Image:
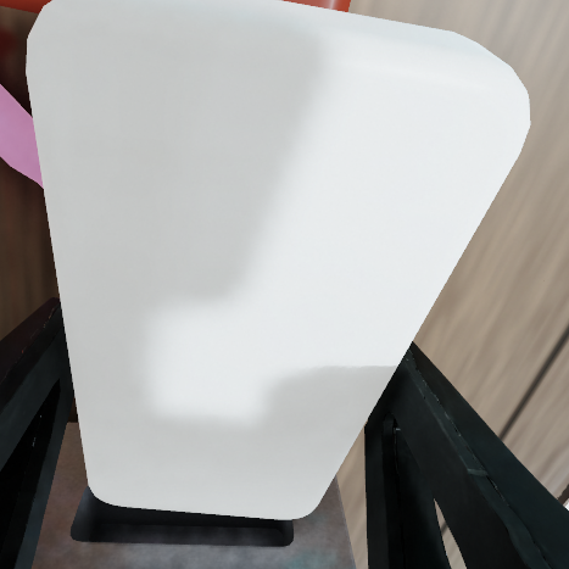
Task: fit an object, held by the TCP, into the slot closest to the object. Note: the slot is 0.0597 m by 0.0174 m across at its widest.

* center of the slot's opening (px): [185, 512]
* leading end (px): [205, 485]
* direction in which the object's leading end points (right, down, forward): [-0.15, 0.75, 0.64]
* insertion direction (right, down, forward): [-0.06, 0.88, 0.46]
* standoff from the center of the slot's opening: 7.9 mm
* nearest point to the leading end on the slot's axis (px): [185, 494]
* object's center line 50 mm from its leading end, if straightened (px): [208, 339]
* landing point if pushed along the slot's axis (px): [204, 503]

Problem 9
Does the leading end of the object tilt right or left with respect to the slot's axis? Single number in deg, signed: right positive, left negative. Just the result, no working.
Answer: -4.4

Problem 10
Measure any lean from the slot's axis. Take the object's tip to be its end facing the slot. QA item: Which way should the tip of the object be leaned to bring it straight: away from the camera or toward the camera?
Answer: The tip should be leaned 12.9° toward the camera.

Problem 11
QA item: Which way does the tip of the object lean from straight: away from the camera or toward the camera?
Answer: The tip leans 12.9° away from the camera.

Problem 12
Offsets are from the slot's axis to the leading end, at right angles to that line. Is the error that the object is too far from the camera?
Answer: Yes

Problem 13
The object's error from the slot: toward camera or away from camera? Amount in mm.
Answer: Away from camera, 2.4 mm.

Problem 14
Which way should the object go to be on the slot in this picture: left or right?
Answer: left

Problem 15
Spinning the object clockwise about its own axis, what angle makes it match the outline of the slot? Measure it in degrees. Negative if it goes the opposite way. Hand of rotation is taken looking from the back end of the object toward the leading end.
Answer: -0.3
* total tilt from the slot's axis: 13.6 degrees
